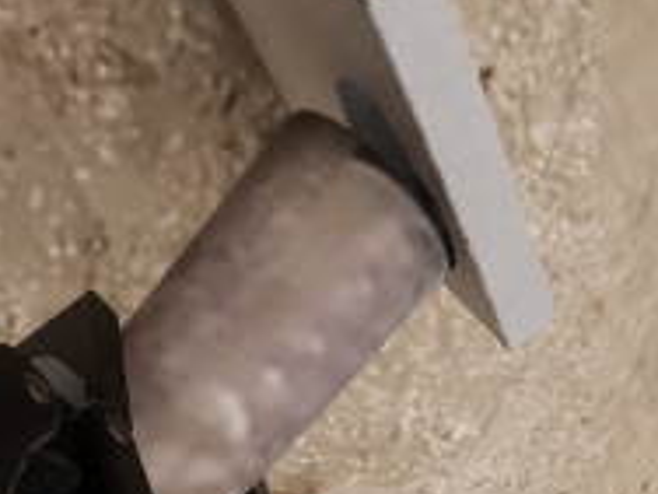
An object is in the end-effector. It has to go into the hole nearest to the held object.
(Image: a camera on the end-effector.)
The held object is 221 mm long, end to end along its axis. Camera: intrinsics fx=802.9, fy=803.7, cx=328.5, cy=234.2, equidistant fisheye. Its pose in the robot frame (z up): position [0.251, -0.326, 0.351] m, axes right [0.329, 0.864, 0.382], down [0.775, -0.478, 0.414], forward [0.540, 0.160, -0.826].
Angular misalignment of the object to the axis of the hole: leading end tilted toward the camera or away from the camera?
away
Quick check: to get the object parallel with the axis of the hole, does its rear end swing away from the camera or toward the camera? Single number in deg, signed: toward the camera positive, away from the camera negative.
-13
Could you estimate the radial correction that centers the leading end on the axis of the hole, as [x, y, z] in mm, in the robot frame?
[1.6, 0.2, -3.4]
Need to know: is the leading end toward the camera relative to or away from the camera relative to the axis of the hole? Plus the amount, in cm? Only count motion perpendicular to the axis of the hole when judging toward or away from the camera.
Unclear from this view: probably between 1.00 cm toward and 0.70 cm away. I'd look again from closer, or from another side.
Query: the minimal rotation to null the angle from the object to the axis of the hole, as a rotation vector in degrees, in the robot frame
[19, 2, -6]
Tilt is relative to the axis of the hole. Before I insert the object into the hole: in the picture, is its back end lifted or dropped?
Dropped
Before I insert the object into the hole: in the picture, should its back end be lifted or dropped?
Lifted
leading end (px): x=367, y=197
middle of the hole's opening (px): x=395, y=175
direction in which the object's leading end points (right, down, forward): [0.61, -0.73, 0.31]
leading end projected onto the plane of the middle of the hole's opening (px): x=400, y=175
